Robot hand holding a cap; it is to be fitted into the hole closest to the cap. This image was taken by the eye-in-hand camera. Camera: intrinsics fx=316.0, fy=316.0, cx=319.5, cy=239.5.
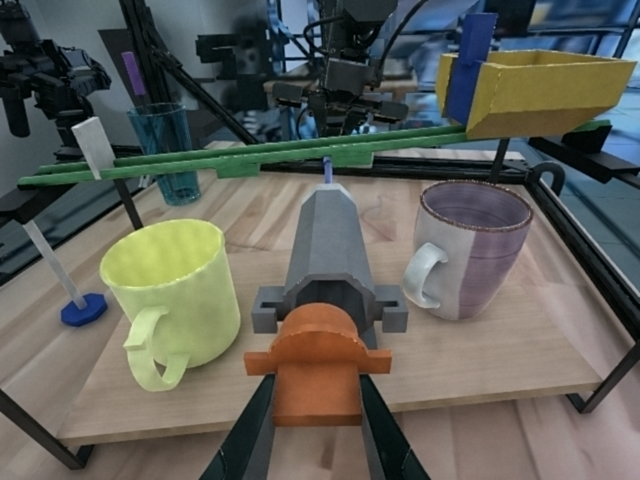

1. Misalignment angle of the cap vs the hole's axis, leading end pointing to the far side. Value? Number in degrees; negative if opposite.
-4
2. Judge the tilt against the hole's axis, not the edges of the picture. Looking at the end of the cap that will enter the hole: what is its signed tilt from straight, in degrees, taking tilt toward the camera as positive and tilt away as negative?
4°
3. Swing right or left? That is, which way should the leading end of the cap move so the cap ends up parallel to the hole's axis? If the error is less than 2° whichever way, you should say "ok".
ok
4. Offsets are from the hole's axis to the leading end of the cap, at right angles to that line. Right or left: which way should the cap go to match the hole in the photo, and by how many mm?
Right, 5.5 mm
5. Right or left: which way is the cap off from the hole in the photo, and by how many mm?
Left, 5.5 mm
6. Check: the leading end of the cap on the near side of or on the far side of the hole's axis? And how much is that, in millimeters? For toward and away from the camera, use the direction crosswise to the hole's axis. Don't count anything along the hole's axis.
3.0 mm to the far side
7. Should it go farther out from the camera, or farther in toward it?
Farther in toward the camera, 3.0 mm.
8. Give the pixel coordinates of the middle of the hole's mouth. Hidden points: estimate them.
(329,311)
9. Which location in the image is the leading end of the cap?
(318,329)
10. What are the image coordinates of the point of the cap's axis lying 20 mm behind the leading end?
(317,363)
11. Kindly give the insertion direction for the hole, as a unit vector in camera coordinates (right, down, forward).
[0.02, -0.45, 0.89]
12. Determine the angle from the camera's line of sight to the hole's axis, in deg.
40
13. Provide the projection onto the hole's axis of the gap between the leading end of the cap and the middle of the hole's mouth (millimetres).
10.1
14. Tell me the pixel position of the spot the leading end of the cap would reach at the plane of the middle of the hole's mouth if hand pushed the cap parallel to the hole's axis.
(318,315)
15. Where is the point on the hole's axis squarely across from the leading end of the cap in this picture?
(329,324)
